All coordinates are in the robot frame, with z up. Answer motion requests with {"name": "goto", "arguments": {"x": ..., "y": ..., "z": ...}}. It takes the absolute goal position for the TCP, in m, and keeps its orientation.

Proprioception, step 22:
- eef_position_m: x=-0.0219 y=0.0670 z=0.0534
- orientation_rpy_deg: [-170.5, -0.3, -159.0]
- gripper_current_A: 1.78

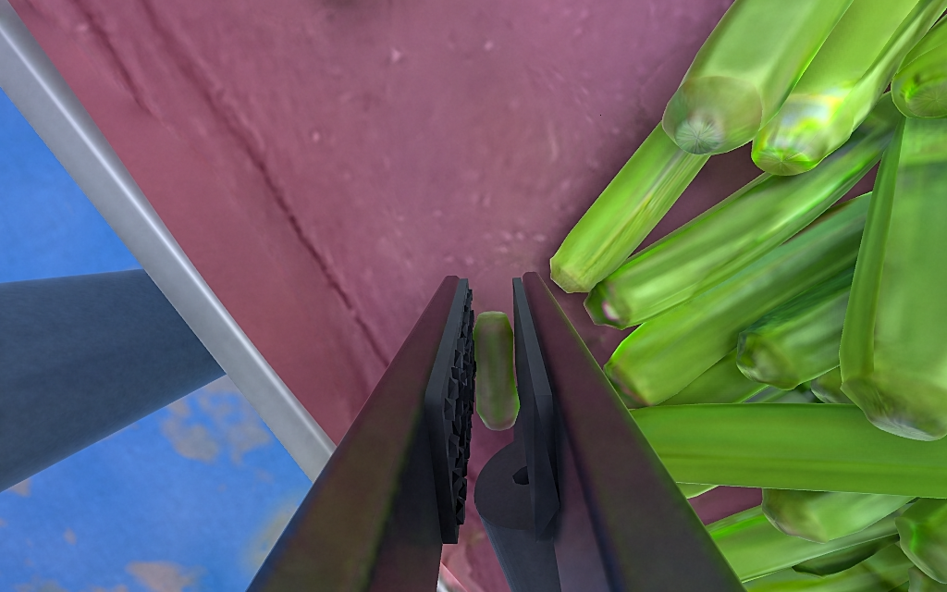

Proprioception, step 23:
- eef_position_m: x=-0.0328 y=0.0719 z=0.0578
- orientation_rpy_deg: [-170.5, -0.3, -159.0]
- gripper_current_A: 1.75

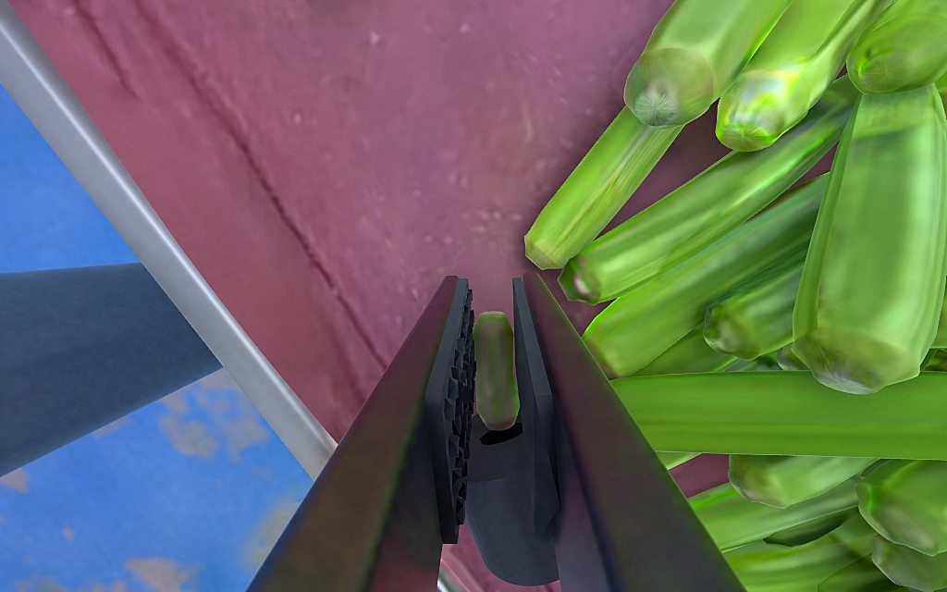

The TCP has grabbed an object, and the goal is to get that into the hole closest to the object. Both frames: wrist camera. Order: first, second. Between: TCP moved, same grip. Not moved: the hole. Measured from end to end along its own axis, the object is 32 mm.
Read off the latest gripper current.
1.75 A
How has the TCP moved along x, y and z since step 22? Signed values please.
x=-0.0109 y=0.0049 z=0.0044
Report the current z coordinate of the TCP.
0.0578 m
